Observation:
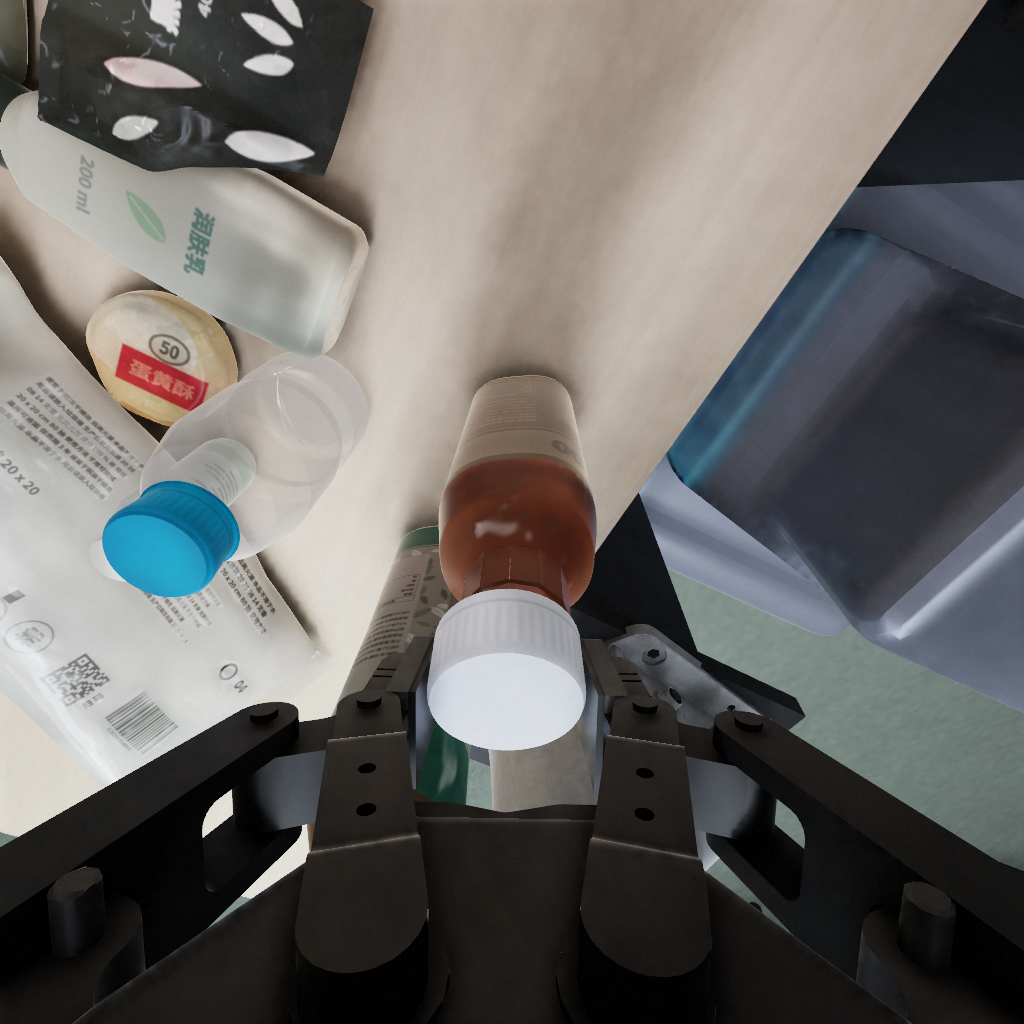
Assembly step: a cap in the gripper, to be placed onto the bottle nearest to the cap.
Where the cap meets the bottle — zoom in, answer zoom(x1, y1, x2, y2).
zoom(380, 510, 600, 730)
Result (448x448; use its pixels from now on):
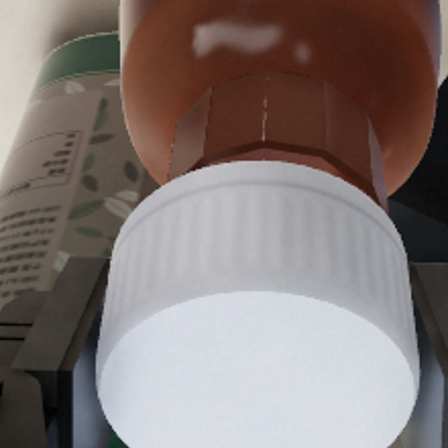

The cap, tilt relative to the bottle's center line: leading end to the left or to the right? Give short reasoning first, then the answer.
Leading end at (259, 263)
20 mm back along its center line: (257, 392)
If it were straight, that would be at (253, 383)
The difference has a component of 4.6 px to the right
At about 8.53 px/mm, that's 4.6 / 8.53 = 0.5 mm
Its rear end leans asin(0.5 / 20) = 1° that way, so its leading end points to the left
=> Left

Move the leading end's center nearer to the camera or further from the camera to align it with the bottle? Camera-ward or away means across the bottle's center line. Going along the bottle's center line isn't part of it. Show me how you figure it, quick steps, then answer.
Leading end at (259, 263), bottle at (272, 233)
Gap along the axis ≈ 10.3 mm
Pushed straight on, it lands at (262, 212)
Its miss has a component of 21.0 px nearer to the camera
Scale that way ≈ 5.44 px/mm
Offset = 21.0 / 5.44 = 3.9 mm
=> Further

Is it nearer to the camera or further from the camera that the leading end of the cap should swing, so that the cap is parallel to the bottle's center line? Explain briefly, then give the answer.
Leading end at (259, 263)
20 mm back along its center line: (257, 392)
If it were straight, that would be at (253, 383)
The difference has a component of 9.1 px further from the camera
At about 5.94 px/mm, that's 9.1 / 5.94 = 1.5 mm
Its rear end leans asin(1.5 / 20) = 4° that way, so its leading end points nearer to the camera
=> Further

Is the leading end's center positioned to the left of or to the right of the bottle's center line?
Left

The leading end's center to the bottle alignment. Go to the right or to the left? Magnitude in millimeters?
1.6 mm right
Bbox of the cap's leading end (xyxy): [113, 154, 404, 357]
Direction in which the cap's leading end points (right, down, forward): [0.01, -0.56, 0.83]
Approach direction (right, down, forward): [0.03, -0.50, 0.87]
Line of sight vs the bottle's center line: 41°
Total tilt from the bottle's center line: 5°
